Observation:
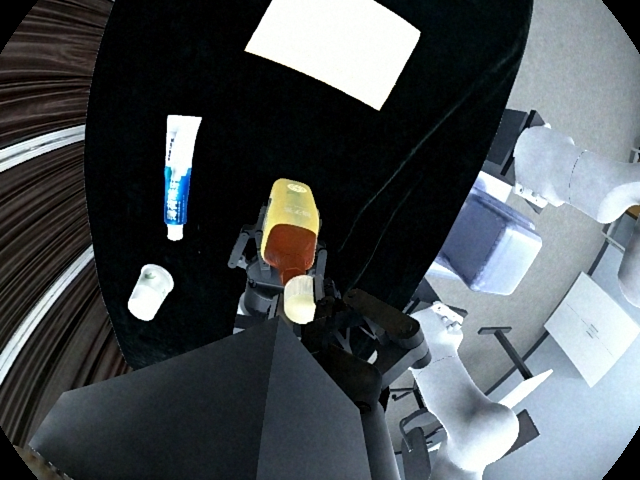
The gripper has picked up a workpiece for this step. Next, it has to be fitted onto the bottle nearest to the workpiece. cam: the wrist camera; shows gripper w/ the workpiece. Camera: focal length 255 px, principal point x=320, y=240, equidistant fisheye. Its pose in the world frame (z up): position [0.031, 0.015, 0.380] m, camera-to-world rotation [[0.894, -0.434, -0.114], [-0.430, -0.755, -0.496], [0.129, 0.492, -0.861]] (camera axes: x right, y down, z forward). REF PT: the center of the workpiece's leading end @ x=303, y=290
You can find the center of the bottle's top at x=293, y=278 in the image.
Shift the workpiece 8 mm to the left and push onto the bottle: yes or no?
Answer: No. Swing the workpiece's back end 3° to the right and 6° away from the viewer, pivoting on its leading end. Then make that move, and slide it straight on.

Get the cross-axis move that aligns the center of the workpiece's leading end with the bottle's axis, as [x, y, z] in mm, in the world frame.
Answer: [-7.2, 3.3, 0.0]

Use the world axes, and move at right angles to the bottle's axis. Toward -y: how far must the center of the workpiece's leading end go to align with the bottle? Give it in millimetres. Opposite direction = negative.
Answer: -3

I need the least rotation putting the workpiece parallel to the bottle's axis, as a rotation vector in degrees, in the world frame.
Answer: [7, 0, 0]

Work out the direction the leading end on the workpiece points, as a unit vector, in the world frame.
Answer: [0.01, -0.12, -0.99]

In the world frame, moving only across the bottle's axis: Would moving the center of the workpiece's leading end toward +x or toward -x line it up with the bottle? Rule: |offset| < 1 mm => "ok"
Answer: -x

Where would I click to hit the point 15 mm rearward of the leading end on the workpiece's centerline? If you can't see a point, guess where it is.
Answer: x=304, y=301

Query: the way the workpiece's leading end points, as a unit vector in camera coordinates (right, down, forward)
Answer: [-0.07, -0.40, 0.91]

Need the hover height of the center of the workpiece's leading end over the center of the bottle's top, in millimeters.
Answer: 17 mm

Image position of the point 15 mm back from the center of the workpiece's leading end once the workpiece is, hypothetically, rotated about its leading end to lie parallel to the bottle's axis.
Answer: x=305, y=302

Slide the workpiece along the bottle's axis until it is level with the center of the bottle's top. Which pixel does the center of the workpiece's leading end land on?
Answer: x=302, y=277
